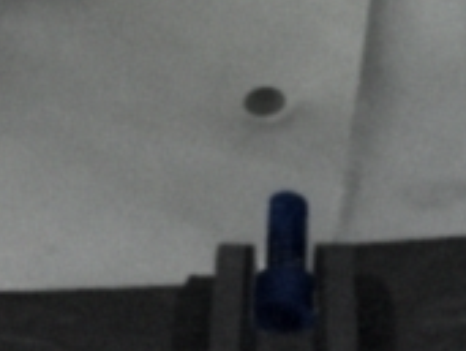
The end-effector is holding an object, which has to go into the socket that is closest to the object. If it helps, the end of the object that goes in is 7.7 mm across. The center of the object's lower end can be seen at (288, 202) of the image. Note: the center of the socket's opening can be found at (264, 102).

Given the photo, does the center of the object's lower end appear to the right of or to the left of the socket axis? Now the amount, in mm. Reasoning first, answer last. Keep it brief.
Leading end at (288, 202), socket at (264, 102)
Gap along the axis ≈ 26.8 mm
Pushed straight in, it lands at (276, 106)
Its miss has a component of 11.7 px to the right
Scale that way ≈ 4.53 px/mm
Offset = 11.7 / 4.53 = 2.6 mm
So: right, 2.6 mm
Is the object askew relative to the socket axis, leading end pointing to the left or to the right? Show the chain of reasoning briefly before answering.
Leading end at (288, 202)
20 mm back along its center line: (285, 288)
If it were straight, that would be at (298, 288)
The difference has a component of 13.6 px to the left
At about 5.45 px/mm, that's 13.6 / 5.45 = 2.5 mm
Its back end leans asin(2.5 / 20) = 7° that way, so its leading end points to the right
So: right
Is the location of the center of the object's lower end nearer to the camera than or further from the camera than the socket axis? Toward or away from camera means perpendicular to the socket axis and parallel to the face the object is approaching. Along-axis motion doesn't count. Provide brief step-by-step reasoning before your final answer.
Leading end at (288, 202), socket at (264, 102)
Gap along the axis ≈ 26.8 mm
Pushed straight in, it lands at (276, 106)
Its miss has a component of 4.7 px further from the camera
Scale that way ≈ 3.15 px/mm
Offset = 4.7 / 3.15 = 1.5 mm
So: further
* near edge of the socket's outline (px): (263, 88)
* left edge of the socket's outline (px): (244, 104)
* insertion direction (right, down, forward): [-0.12, -0.76, 0.63]
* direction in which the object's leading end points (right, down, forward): [0.01, -0.75, 0.66]
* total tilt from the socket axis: 7°
